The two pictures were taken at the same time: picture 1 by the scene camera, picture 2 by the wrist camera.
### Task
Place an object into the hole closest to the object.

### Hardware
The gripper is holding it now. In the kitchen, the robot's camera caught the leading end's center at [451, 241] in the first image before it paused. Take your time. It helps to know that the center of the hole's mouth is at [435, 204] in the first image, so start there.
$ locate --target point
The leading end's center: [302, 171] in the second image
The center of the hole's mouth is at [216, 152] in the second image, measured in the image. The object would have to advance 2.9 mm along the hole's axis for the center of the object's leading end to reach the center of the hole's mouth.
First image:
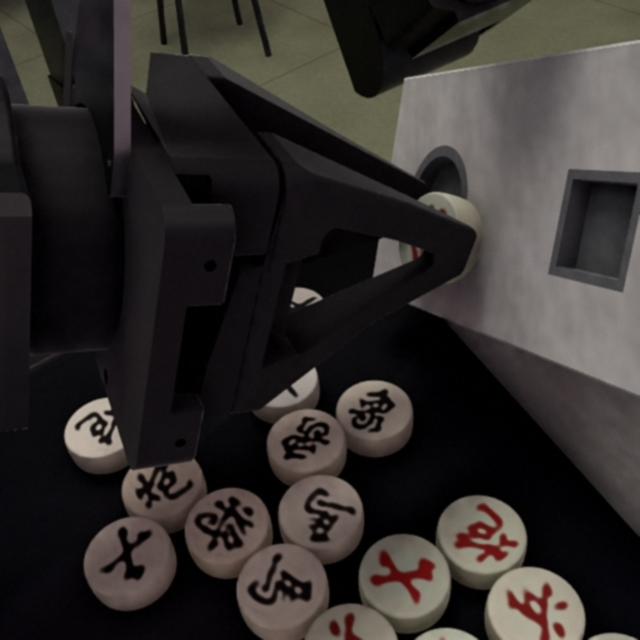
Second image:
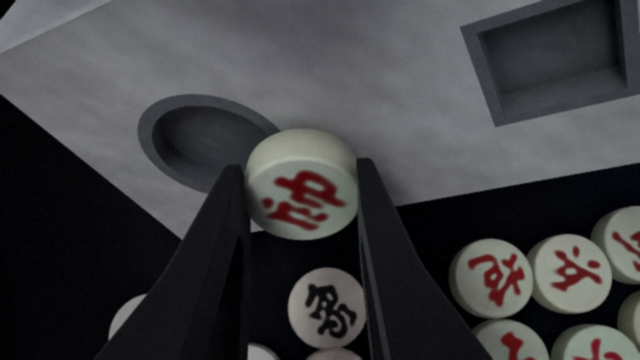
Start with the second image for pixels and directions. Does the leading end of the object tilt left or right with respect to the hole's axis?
left
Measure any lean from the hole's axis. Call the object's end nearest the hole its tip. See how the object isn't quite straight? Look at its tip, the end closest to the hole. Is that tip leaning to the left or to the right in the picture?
Left
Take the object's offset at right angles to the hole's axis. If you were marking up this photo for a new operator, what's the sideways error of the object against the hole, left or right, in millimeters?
Right, 21.0 mm
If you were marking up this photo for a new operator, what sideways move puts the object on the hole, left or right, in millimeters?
Left, 21.0 mm
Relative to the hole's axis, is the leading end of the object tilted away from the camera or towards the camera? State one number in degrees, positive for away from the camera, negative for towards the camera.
11.5
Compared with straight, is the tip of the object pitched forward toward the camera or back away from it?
The tip is pitched back away from the camera.
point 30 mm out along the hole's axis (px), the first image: [351, 191]
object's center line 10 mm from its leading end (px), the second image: [302, 201]
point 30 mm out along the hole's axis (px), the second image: [181, 261]
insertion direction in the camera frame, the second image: [0.12, -0.79, 0.60]
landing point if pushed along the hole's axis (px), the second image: [304, 162]
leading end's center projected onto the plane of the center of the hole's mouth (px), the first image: [459, 242]
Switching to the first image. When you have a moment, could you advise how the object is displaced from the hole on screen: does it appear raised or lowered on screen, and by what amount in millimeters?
Lowered, 10.8 mm
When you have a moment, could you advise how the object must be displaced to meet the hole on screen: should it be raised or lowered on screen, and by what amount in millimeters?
Raised, 10.8 mm
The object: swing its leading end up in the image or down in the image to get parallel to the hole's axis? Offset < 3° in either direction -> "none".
up
